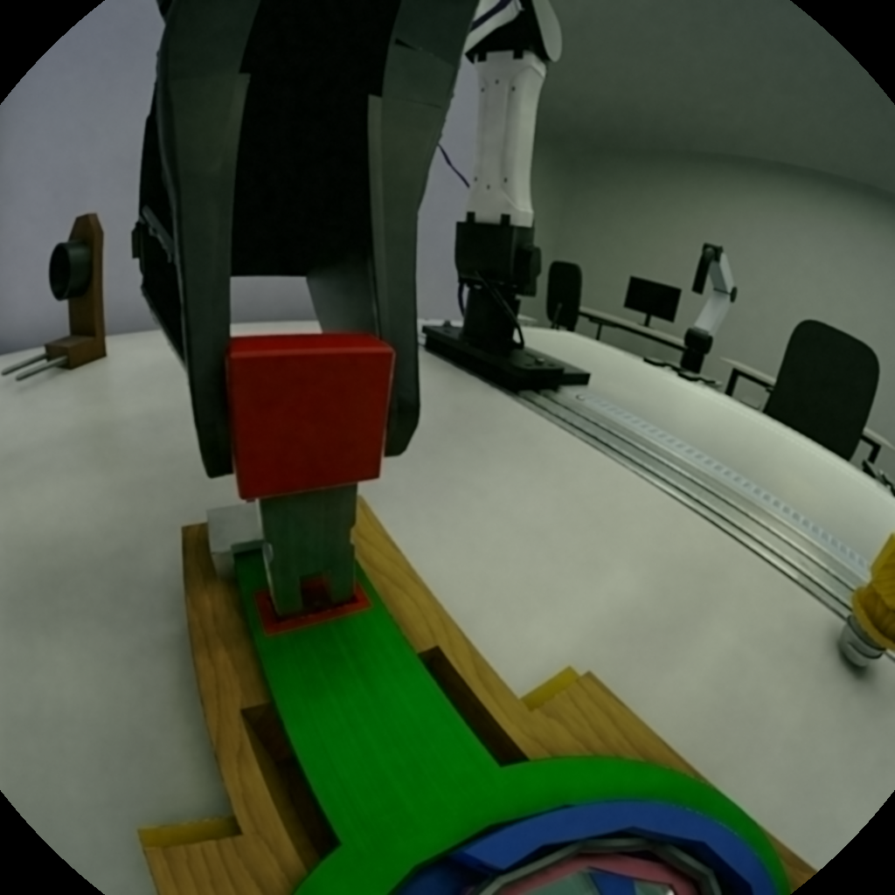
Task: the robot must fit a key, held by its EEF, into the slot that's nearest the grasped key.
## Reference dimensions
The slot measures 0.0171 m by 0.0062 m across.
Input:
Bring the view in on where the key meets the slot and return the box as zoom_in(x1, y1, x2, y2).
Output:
zoom_in(100, 280, 510, 690)
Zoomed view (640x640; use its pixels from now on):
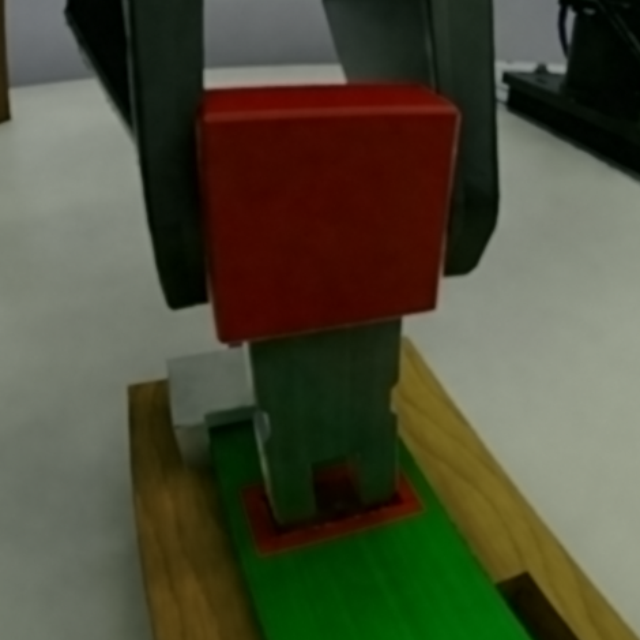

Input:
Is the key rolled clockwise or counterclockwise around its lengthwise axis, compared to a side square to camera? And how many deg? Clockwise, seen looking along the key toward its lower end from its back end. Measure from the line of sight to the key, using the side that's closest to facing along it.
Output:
Counterclockwise, 14 degrees

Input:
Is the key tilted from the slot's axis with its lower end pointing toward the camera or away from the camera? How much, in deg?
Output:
0 degrees

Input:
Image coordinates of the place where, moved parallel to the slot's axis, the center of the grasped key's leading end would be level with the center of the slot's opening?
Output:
[334, 514]

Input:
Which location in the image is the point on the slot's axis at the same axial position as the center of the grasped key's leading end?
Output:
[329, 497]

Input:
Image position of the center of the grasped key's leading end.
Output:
[334, 510]

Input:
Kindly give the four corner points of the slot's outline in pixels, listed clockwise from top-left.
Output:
[262, 498], [381, 468], [399, 502], [274, 535]

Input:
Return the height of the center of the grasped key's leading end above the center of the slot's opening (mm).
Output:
0.8 mm

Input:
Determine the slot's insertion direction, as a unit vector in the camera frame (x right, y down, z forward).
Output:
[-0.15, 0.88, 0.44]

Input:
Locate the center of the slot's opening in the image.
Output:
[330, 501]

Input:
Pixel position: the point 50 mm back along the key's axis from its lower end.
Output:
[324, 118]

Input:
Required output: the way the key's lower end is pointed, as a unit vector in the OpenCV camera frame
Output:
[-0.17, 0.88, 0.44]

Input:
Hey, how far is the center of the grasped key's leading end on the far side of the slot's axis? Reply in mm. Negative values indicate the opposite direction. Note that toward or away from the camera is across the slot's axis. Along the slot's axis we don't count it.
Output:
-2.3

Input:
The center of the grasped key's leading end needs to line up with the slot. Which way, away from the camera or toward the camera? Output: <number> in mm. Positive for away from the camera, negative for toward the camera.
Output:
2.3
